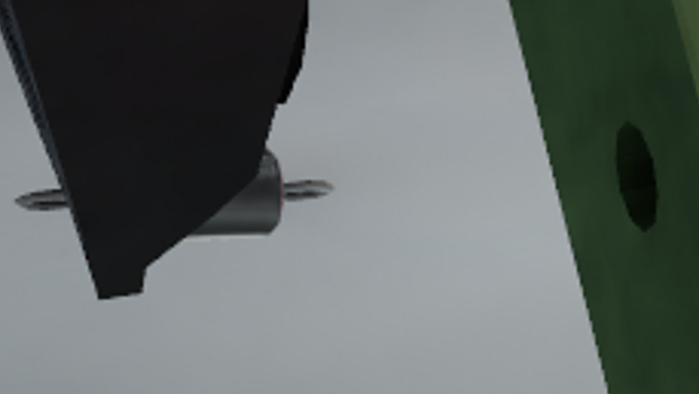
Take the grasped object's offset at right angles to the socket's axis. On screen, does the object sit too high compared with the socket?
Yes
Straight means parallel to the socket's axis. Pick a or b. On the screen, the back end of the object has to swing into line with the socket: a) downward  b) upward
a
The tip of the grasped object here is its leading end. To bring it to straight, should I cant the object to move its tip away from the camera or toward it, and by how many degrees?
Tip toward the camera, 3°
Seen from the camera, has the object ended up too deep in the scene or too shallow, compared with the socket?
Too deep
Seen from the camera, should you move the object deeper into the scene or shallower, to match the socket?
Shallower
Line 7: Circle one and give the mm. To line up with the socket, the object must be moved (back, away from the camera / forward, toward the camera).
Forward, toward the camera, 6.3 mm
